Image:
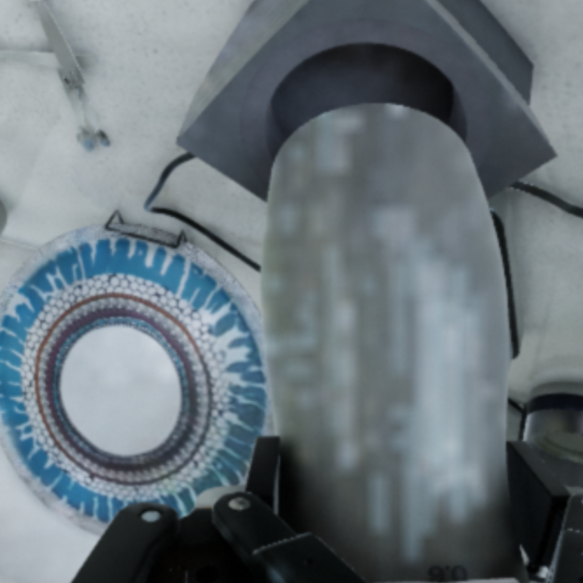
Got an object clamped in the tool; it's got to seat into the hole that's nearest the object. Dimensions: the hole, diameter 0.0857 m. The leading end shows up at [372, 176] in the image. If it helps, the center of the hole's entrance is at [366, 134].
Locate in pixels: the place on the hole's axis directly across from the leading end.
[370, 163]
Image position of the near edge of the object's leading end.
[363, 101]
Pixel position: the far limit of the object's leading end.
[378, 234]
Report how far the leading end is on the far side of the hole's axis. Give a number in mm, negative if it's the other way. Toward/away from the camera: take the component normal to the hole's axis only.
+6.1
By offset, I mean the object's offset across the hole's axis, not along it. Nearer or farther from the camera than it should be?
farther
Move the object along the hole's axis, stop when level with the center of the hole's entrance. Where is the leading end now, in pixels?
[369, 146]
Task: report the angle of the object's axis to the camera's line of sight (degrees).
46
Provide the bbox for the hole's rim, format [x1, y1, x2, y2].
[265, 42, 466, 211]
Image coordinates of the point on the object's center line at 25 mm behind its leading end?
[377, 223]
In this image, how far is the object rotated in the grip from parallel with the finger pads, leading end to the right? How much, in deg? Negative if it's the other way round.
0
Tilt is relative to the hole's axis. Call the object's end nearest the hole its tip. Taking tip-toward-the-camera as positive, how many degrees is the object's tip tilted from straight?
11 degrees
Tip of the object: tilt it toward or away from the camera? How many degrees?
Away, 11°
